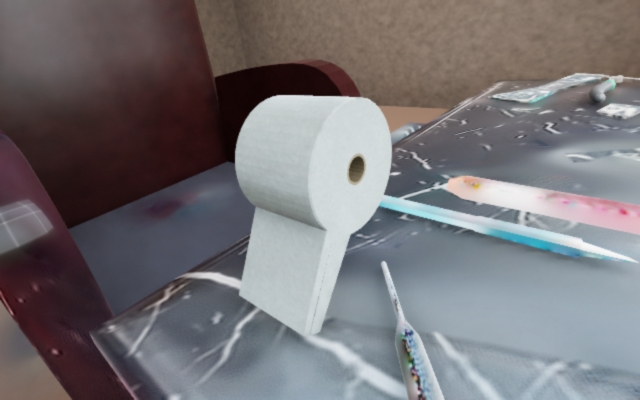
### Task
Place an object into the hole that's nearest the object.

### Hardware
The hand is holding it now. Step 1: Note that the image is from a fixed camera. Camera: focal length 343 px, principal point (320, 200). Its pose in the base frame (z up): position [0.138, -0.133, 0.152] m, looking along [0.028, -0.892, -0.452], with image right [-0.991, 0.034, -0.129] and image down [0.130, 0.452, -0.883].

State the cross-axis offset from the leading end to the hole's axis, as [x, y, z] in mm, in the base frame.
[2.5, 2.8, 1.0]

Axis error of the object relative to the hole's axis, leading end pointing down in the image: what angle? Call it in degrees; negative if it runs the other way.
0

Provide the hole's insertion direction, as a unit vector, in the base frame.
[0.74, -0.68, 0.00]

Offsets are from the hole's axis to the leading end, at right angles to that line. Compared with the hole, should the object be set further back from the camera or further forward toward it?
Further forward

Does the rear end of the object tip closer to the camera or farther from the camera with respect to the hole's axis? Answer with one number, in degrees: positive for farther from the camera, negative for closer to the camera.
-1
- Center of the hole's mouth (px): (356, 169)
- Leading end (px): (449, 184)
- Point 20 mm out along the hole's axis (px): (404, 178)
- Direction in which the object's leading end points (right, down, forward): [-0.74, -0.21, 0.64]
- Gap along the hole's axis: 34.0 mm
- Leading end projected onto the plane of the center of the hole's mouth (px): (362, 168)
